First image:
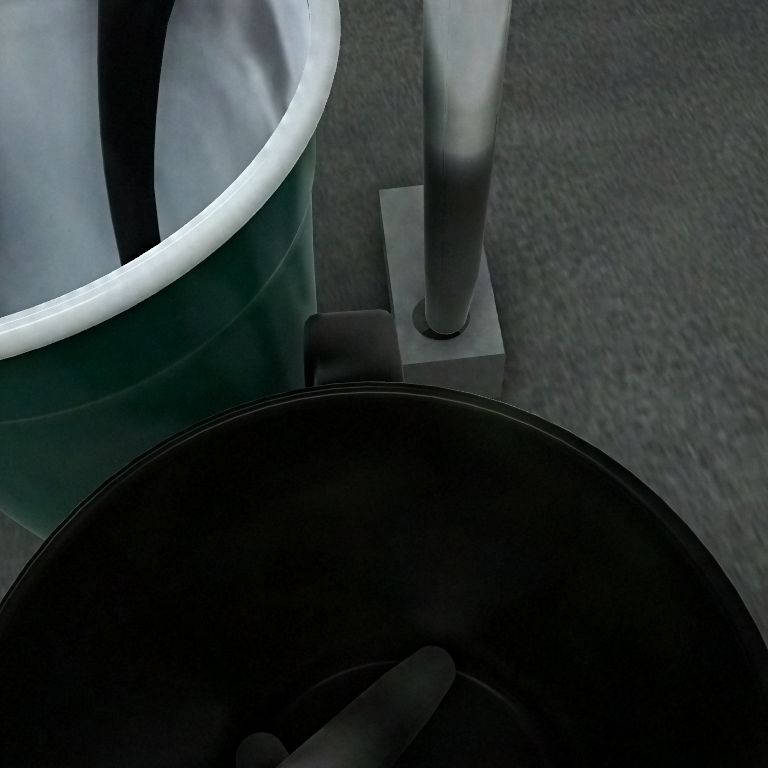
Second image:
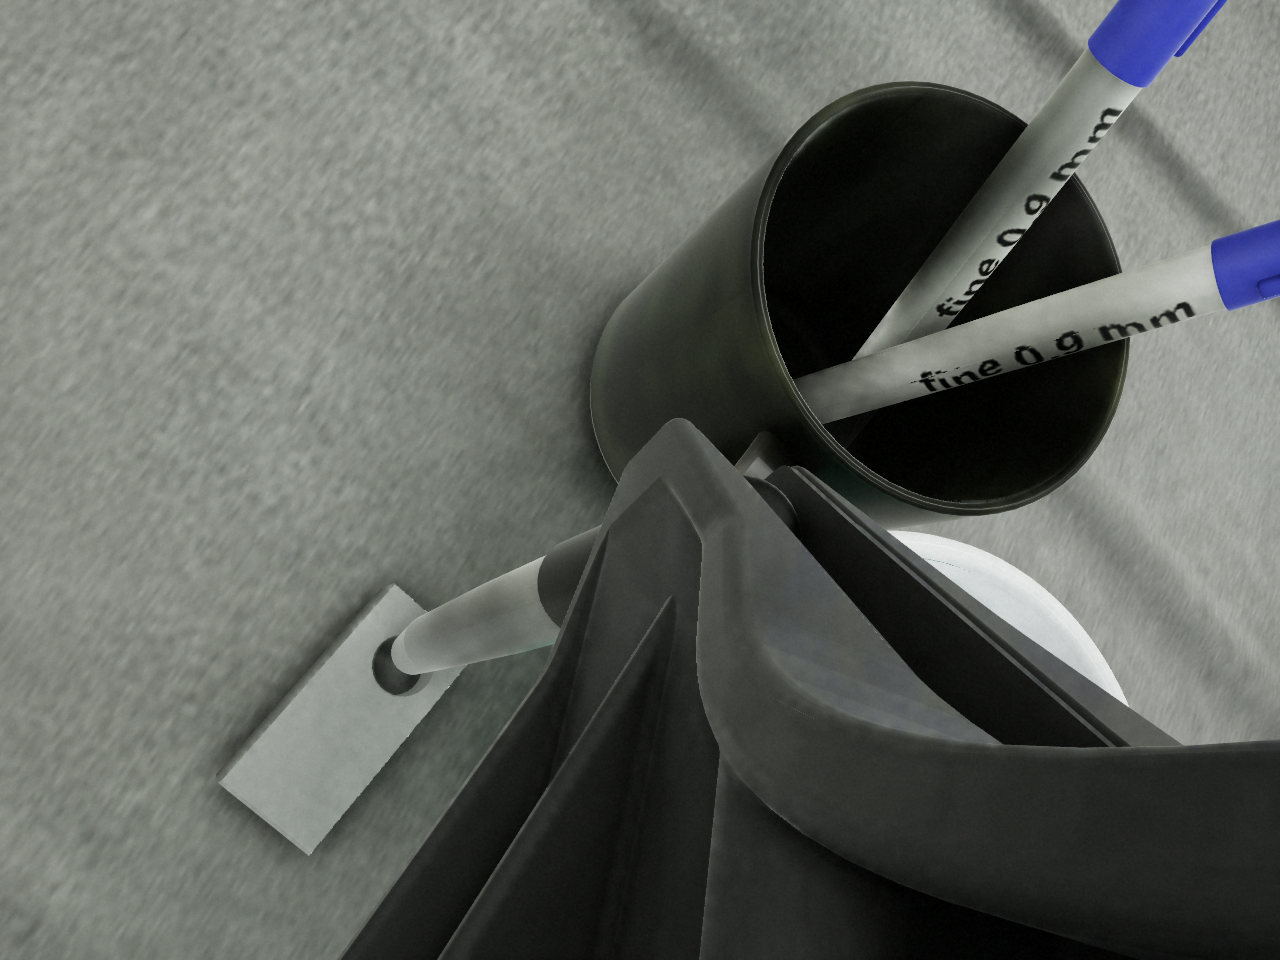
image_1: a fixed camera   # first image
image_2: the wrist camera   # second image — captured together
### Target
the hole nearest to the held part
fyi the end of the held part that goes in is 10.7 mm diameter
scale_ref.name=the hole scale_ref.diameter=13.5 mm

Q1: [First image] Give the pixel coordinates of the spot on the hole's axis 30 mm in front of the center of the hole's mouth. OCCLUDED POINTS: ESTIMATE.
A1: (441, 234)

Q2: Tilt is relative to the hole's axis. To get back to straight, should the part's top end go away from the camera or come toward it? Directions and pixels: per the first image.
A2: Away

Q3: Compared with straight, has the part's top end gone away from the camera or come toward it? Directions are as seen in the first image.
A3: Toward

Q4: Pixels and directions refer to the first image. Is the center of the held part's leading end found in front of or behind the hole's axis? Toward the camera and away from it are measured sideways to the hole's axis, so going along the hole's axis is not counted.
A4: in front

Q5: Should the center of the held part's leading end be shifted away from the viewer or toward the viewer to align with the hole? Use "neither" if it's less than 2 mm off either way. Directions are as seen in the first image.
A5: away

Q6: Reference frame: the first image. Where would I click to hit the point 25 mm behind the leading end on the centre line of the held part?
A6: (452, 261)

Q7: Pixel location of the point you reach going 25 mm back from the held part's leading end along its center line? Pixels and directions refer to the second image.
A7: (439, 638)

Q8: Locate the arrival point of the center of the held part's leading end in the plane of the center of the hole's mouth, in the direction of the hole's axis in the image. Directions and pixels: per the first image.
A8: (445, 325)

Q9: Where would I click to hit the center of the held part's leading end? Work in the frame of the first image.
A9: (445, 319)

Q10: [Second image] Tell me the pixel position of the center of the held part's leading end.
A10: (410, 653)

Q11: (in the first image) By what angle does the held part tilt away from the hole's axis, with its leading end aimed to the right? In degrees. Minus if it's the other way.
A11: -3

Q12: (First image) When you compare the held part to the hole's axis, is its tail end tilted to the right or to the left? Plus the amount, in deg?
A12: 3 deg right

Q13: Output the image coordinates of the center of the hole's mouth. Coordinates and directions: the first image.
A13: (441, 316)

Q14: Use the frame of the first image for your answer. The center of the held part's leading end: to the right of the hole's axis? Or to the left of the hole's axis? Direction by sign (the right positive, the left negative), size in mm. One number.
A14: +1.1

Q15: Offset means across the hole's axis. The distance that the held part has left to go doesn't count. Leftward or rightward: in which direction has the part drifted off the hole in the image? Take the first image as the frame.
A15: Rightward

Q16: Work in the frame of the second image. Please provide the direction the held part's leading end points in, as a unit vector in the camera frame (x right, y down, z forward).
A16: [-0.40, 0.25, 0.88]

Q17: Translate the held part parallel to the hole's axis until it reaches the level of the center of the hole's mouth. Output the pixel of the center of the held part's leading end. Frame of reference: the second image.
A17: (408, 653)

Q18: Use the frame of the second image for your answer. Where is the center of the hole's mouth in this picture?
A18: (403, 665)

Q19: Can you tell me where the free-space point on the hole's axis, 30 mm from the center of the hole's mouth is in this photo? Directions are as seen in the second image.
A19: (429, 664)
